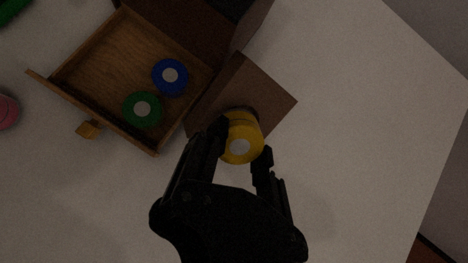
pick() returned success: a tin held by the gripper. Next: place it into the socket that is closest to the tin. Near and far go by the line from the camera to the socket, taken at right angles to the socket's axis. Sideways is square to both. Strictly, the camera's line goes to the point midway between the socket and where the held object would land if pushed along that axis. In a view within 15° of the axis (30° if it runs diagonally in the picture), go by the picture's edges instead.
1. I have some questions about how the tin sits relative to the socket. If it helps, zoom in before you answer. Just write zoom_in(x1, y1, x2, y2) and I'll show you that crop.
zoom_in(170, 50, 280, 160)
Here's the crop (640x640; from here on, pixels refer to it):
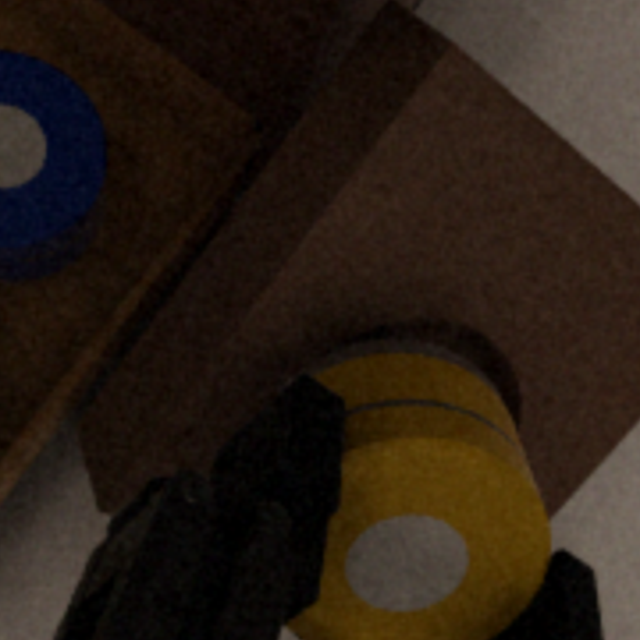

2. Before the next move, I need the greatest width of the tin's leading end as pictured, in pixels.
254

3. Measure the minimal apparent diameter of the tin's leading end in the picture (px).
210

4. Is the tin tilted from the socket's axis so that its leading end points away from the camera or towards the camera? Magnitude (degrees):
8° away

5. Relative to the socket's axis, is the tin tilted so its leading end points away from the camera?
Yes

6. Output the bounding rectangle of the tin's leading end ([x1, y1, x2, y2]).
[258, 338, 511, 550]

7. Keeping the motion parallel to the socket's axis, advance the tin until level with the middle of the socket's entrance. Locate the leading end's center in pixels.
(356, 405)

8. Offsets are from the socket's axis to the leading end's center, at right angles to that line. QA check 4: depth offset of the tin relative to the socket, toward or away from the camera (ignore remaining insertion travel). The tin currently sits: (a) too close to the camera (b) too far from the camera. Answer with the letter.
a

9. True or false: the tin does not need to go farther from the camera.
False

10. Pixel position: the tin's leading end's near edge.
(325, 353)

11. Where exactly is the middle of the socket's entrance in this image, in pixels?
(397, 439)

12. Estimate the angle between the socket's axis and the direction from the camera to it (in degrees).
40

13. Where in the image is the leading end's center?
(385, 450)

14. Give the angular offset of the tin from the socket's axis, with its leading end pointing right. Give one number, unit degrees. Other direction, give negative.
12

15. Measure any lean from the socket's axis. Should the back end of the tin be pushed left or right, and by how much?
Right, 12°

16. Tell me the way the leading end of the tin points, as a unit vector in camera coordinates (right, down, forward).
[-0.10, -0.56, 0.82]

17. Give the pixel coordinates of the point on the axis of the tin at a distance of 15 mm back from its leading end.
(396, 510)

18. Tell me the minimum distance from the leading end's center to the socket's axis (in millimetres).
10.8
